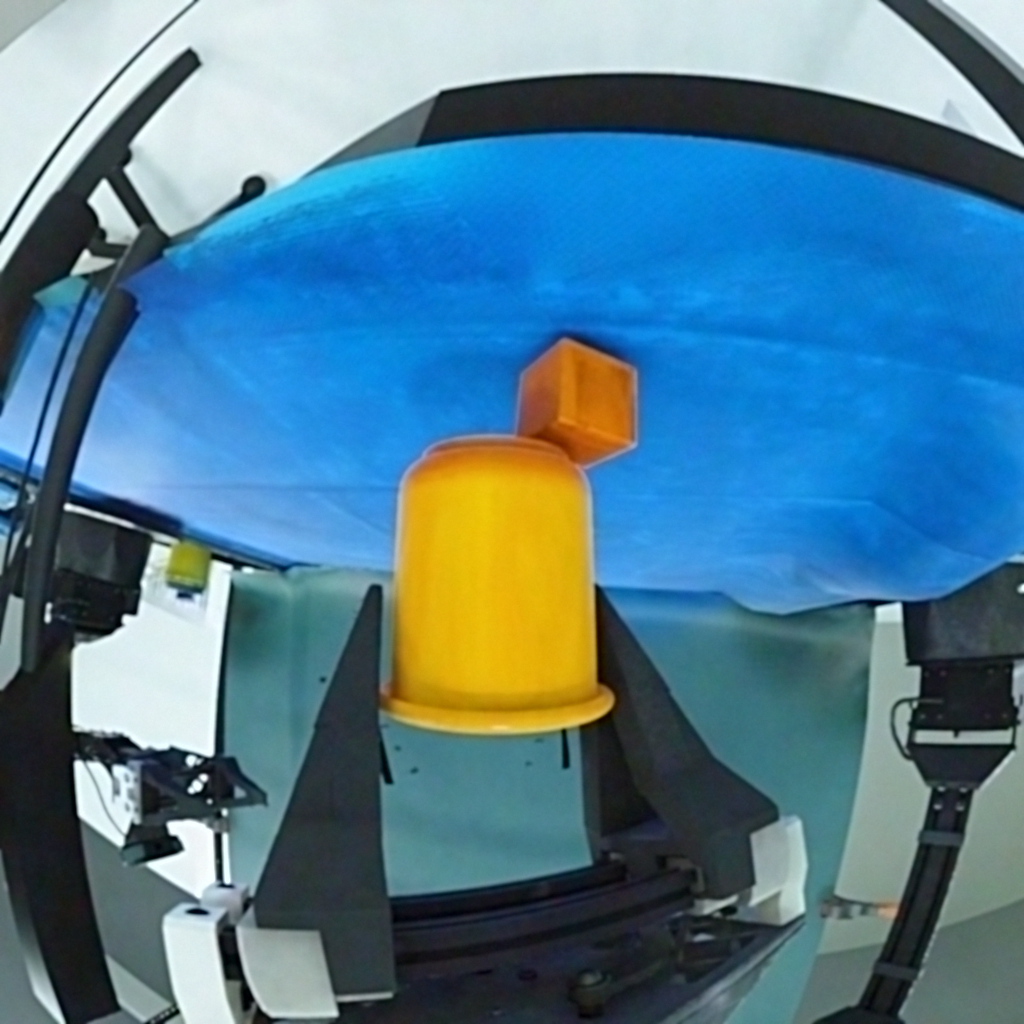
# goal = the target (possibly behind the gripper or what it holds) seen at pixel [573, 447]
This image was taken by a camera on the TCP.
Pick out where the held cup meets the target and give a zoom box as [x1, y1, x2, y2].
[280, 260, 710, 690]
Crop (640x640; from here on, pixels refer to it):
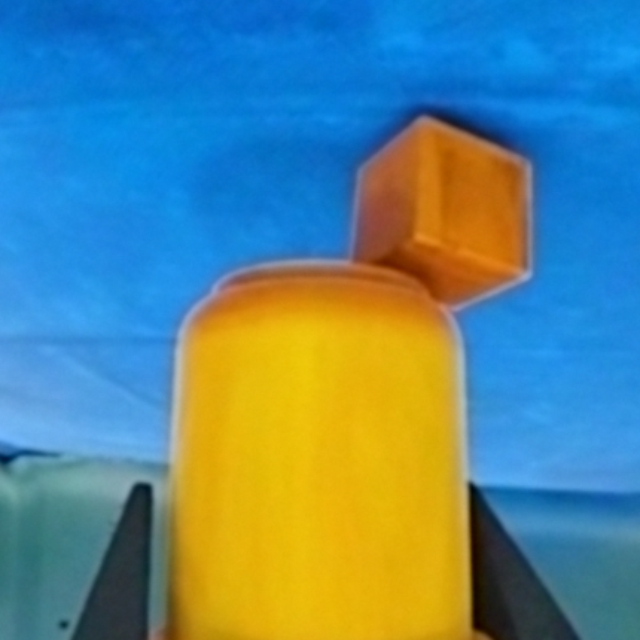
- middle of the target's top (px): (437, 278)
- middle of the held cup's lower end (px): (321, 295)
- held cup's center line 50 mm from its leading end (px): (318, 582)
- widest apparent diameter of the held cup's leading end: 216 px
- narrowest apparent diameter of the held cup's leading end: 60 px
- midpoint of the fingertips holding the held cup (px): (307, 520)
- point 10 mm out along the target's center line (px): (434, 329)
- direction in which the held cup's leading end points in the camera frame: [0.01, -0.98, 0.17]
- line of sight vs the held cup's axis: 74°
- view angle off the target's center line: 68°
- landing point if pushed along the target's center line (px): (325, 258)

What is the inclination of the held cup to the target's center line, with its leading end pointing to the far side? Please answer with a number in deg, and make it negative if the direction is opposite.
-5

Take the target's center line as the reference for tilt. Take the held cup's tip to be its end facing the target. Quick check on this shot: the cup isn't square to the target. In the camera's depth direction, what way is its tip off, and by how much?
Toward the camera, 5°

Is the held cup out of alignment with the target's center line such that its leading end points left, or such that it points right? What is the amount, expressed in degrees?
left, 5°

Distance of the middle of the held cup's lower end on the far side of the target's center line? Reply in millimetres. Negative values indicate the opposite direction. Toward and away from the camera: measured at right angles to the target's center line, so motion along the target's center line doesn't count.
-5.0
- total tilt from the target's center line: 7°
